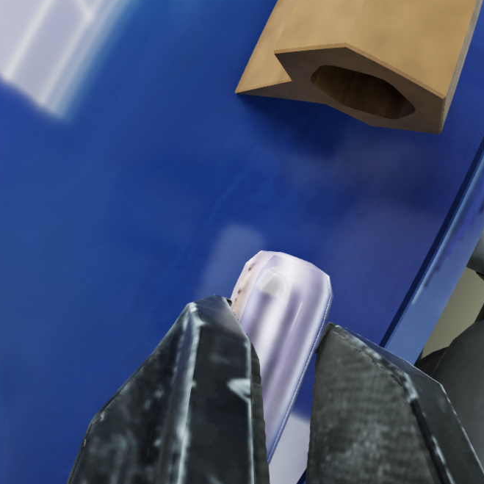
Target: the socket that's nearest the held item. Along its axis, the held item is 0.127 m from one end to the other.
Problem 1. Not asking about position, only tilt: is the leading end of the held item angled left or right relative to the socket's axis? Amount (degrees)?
0°
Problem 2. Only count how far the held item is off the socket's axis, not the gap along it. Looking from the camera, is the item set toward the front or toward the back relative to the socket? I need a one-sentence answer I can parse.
It is set toward the front.
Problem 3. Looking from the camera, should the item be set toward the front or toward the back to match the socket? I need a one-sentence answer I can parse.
It should be set toward the back.
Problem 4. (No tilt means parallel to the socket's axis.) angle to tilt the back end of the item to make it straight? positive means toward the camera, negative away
-4°
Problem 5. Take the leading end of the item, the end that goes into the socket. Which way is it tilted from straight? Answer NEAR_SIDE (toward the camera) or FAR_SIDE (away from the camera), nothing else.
FAR_SIDE
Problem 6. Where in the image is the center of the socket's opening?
x=361, y=93
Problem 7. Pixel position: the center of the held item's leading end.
x=297, y=258
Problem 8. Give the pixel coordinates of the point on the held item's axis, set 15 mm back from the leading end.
x=267, y=336
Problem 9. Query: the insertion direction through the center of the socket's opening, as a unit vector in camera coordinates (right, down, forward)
[0.36, -0.93, -0.04]
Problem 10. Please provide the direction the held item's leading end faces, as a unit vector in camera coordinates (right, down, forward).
[0.35, -0.94, 0.03]
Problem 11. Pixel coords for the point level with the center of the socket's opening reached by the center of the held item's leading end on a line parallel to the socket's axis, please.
x=362, y=89
